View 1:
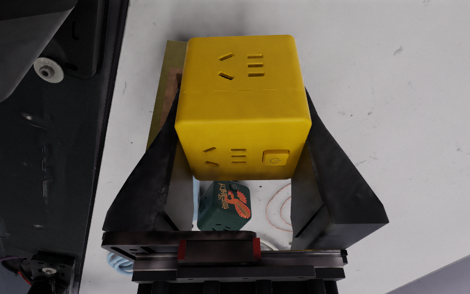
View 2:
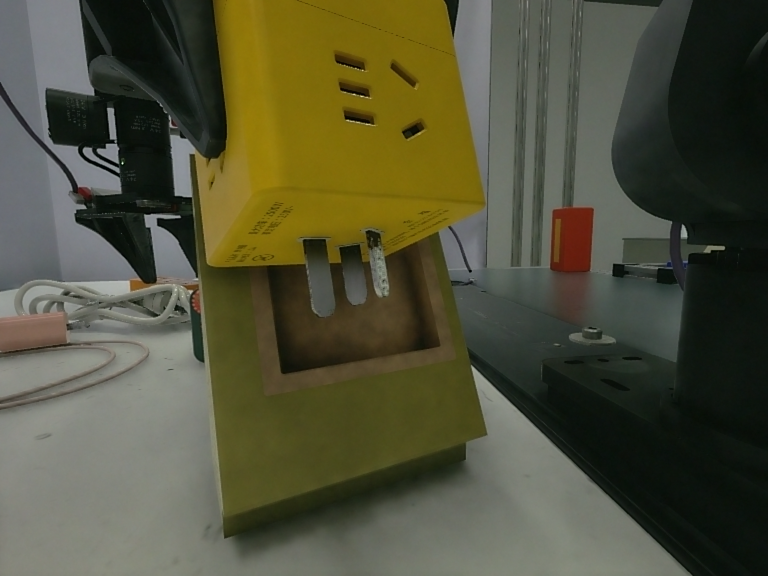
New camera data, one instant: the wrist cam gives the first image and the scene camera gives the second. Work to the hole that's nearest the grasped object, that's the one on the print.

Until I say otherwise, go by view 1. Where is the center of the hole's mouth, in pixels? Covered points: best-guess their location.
[212, 107]
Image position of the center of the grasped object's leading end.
[242, 141]
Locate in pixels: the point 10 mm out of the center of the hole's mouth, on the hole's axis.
[213, 99]
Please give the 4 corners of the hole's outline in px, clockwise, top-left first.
[176, 73], [253, 79], [253, 145], [165, 140]
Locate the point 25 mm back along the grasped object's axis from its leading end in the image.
[242, 118]
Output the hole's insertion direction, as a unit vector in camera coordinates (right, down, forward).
[-0.09, 0.44, 0.89]
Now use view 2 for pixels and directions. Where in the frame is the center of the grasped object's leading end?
[288, 182]
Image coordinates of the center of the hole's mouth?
[353, 278]
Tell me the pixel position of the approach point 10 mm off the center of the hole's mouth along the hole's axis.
[363, 270]
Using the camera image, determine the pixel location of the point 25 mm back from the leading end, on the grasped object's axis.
[317, 148]
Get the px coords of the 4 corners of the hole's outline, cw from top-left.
[258, 204], [409, 206], [441, 346], [281, 374]
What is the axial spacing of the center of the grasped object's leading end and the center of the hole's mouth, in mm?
11 mm
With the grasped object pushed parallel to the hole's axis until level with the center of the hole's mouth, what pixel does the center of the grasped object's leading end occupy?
[283, 197]
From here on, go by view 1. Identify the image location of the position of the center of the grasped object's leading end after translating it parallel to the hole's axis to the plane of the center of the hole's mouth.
[240, 148]
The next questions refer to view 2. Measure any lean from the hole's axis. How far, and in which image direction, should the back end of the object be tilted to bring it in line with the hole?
9° to the left
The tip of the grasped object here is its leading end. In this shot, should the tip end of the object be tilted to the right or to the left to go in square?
It should be tilted to the right.
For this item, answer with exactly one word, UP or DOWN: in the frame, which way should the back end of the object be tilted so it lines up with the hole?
UP
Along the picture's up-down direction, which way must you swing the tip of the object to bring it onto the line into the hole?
Downward
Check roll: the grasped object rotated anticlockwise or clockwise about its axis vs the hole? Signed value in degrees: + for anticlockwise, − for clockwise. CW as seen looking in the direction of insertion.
+1
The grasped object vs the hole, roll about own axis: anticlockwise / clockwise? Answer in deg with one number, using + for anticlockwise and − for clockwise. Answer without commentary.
+1
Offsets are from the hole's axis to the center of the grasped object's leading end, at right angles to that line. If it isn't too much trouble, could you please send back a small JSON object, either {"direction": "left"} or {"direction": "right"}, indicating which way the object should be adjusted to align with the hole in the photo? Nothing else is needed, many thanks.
{"direction": "right"}
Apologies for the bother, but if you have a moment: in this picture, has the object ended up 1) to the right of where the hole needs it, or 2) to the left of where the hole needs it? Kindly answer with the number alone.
2
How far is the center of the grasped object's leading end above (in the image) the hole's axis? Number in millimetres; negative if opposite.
+28
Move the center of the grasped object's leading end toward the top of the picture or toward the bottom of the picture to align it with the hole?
Down
